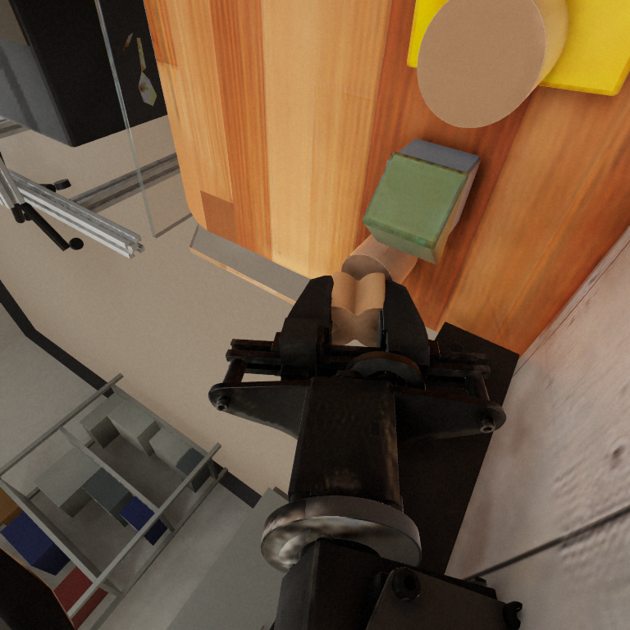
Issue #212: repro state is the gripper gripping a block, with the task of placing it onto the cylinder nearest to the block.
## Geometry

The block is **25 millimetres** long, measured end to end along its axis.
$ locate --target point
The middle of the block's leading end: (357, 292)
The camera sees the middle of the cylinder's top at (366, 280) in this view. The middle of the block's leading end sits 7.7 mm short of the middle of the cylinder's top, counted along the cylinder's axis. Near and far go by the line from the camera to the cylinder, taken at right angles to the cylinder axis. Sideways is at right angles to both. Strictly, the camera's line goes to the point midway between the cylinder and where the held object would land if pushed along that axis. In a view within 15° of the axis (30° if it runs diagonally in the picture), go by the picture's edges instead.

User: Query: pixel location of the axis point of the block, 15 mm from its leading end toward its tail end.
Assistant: (356, 313)

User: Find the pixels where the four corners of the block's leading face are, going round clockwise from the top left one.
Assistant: (331, 270), (385, 272), (381, 312), (332, 310)

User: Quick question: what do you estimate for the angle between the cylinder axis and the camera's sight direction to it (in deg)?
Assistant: 44.2

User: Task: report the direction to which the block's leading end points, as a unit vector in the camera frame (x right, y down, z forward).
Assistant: [0.12, -0.66, 0.74]

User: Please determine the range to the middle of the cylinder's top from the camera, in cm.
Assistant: 19.1 cm

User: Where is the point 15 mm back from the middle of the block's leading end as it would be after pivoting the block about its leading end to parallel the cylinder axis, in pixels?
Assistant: (342, 310)

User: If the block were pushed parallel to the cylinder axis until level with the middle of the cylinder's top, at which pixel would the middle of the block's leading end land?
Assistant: (365, 284)

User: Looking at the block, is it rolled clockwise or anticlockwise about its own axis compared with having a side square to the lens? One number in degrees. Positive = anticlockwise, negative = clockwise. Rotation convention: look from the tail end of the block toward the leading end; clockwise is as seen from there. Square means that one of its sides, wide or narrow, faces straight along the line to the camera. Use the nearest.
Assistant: +1.6

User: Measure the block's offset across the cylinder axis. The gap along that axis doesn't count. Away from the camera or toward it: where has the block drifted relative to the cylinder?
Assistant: Away from it

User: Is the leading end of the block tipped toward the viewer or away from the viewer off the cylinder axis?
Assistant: Away

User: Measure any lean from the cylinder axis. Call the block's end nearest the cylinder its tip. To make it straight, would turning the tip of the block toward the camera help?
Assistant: Yes

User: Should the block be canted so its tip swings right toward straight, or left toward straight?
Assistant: Right

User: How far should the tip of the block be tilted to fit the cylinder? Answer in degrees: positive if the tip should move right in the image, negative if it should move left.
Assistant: +22.1°
